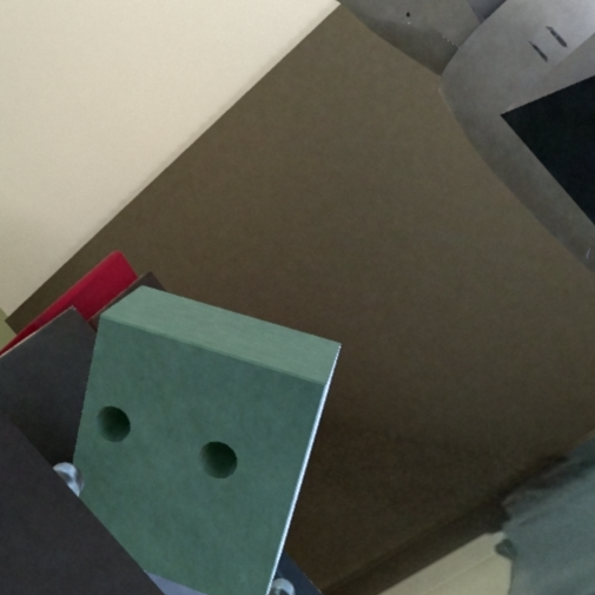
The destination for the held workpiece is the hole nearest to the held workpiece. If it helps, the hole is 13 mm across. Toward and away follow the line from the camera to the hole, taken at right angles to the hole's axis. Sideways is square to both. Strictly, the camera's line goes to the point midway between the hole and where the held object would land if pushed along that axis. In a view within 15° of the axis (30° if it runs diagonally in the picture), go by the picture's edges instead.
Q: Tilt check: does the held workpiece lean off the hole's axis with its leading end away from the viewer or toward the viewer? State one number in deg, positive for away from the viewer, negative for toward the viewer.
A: +15
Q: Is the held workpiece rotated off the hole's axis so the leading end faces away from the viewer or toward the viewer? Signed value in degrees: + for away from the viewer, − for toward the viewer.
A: +15
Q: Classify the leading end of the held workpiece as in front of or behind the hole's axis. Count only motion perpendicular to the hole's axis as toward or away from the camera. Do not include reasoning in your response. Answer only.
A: Behind
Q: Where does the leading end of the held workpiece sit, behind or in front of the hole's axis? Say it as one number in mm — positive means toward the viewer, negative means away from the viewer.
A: -7.2
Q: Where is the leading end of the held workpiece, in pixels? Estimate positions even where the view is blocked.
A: [66, 479]
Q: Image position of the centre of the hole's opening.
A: [112, 424]
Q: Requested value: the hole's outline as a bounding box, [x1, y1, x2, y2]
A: [94, 405, 130, 442]
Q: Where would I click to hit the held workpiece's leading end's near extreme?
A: [78, 466]
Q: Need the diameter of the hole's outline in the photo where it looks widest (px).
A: 39 px
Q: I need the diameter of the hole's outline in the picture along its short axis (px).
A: 33 px
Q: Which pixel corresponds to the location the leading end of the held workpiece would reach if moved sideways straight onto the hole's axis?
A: [77, 461]
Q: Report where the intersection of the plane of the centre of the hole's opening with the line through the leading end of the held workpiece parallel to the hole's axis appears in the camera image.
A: [102, 440]
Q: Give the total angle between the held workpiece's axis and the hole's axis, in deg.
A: 16°
